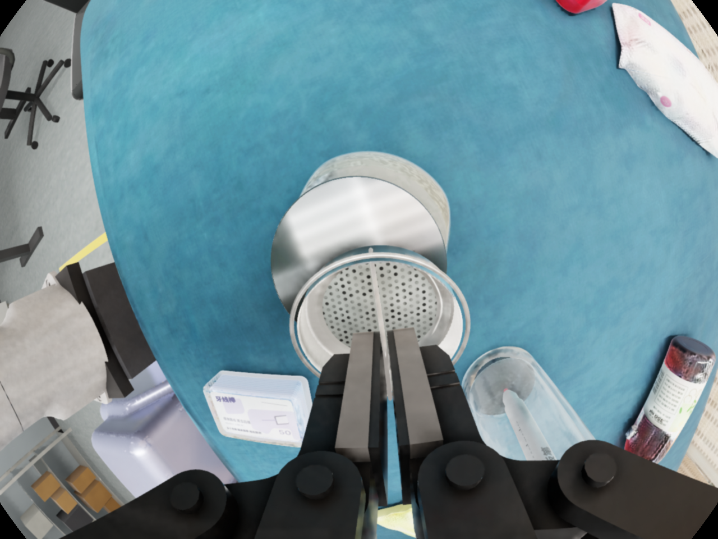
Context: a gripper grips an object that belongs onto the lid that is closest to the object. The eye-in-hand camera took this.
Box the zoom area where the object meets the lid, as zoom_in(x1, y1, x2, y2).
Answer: zoom_in(200, 80, 560, 440)
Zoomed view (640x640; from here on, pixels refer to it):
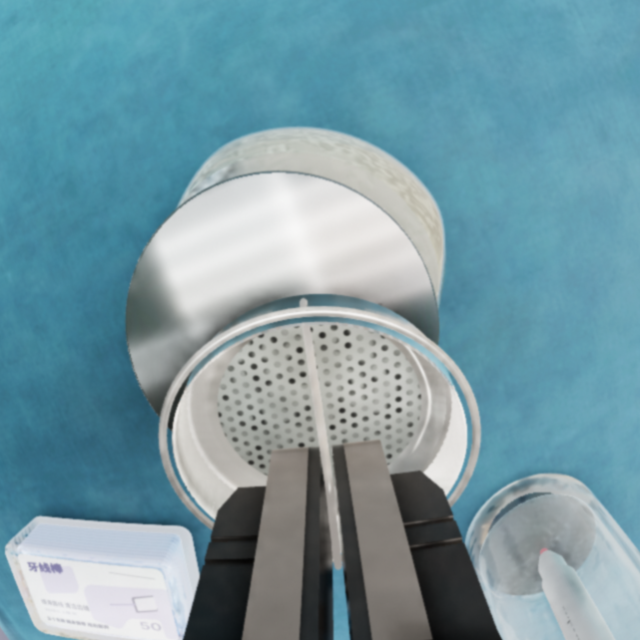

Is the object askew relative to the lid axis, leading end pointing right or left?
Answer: Left

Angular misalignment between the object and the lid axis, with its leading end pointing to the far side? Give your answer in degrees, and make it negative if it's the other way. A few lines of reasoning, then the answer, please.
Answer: Leading end at (319, 411)
10 mm back along its center line: (319, 445)
If it were straight, that would be at (317, 434)
The difference has a component of 11.6 px to the far side
At about 5.68 px/mm, that's 11.6 / 5.68 = 2.0 mm
Its tail end leans asin(2.0 / 10) = 12° that way, so its leading end points to the near side
Answer: -12

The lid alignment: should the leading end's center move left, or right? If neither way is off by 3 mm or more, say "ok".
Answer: Left

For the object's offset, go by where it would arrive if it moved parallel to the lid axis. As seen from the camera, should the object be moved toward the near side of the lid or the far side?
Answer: near

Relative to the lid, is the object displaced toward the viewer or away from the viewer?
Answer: Away from the viewer

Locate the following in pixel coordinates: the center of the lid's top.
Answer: (277, 335)

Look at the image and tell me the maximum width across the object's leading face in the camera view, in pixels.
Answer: 246

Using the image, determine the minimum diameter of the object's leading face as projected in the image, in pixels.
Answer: 205

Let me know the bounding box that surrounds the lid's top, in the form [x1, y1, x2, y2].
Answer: [124, 170, 438, 478]

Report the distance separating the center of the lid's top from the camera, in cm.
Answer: 10.2 cm

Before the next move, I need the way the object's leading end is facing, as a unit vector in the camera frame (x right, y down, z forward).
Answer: [0.05, -0.44, 0.90]

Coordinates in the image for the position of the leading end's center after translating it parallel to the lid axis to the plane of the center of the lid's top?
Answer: (321, 387)

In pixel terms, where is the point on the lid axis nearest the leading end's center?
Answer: (269, 351)

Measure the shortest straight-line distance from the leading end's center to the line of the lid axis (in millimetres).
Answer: 13.8
